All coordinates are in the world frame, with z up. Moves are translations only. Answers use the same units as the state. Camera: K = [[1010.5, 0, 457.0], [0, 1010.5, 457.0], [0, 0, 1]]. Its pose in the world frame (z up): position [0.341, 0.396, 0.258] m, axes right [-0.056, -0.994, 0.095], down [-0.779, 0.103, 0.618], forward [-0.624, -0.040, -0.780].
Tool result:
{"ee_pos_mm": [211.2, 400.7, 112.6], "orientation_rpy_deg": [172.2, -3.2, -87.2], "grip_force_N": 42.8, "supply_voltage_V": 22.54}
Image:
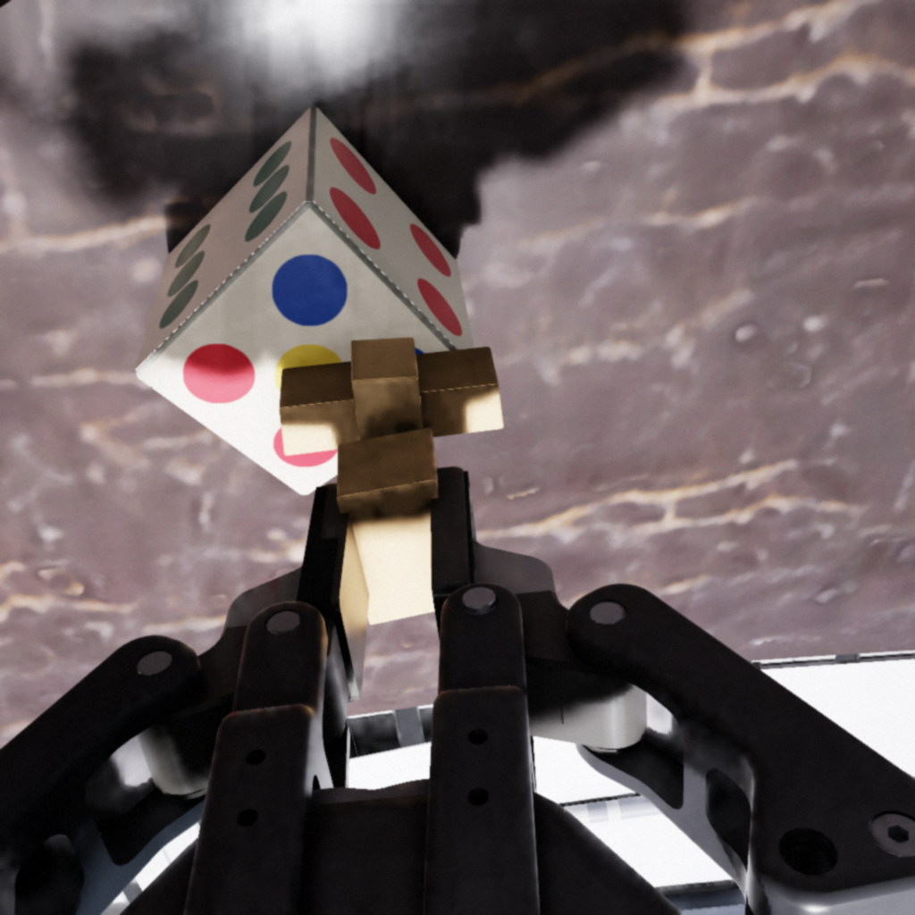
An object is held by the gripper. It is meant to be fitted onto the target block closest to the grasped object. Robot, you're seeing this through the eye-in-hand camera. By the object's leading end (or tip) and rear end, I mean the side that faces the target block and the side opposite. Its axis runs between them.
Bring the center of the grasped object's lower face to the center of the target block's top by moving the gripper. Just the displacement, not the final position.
[4.8, -0.1, -5.8]
